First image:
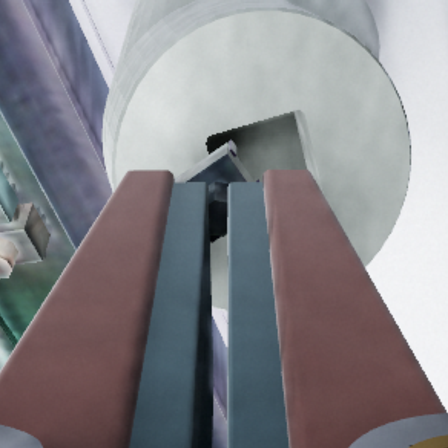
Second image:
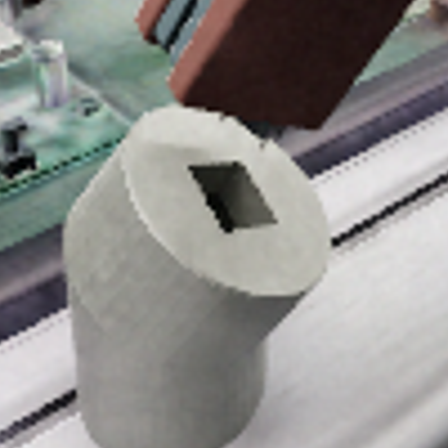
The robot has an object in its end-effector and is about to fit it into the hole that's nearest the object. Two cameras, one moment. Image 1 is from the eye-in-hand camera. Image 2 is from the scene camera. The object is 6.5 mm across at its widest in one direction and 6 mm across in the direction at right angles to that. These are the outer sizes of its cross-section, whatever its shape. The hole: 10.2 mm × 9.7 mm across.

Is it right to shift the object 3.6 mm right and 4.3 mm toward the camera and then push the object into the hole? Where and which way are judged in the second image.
No. Swing the object's tail end 9 degrees right and 3 degrees toward the camera, pivoting on its leading end. Roll it 21 degrees clockwise, as seen from its tail end. Then make that move, and guide it straight in.
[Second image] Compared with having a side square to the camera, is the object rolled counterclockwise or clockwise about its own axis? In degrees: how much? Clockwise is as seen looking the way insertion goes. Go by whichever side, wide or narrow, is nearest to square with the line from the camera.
Hard to tell from this view: probably between 22 degrees clockwise and 12 degrees counterclockwise. A closer look or another angle would help.
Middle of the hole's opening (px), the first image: [266, 170]
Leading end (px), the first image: [219, 182]
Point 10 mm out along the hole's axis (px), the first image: [285, 194]
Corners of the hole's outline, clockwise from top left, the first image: [204, 137], [303, 108], [325, 202], [229, 231]
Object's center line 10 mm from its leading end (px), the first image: [218, 216]
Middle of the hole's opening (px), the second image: [233, 194]
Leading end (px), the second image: [250, 129]
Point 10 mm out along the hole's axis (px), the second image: [276, 143]
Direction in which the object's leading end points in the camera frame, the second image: [-0.47, 0.82, 0.34]
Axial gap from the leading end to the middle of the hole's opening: 6.2 mm
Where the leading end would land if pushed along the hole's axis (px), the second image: [224, 161]
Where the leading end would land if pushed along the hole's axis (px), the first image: [210, 168]
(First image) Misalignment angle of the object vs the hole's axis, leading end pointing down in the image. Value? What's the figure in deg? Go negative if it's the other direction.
-4
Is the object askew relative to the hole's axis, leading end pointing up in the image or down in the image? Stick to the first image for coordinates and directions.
Up
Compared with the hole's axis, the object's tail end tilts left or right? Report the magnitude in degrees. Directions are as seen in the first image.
Left, 9 degrees
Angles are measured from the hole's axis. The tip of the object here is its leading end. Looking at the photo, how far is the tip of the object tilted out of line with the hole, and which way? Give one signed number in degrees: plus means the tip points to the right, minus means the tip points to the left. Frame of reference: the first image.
9°
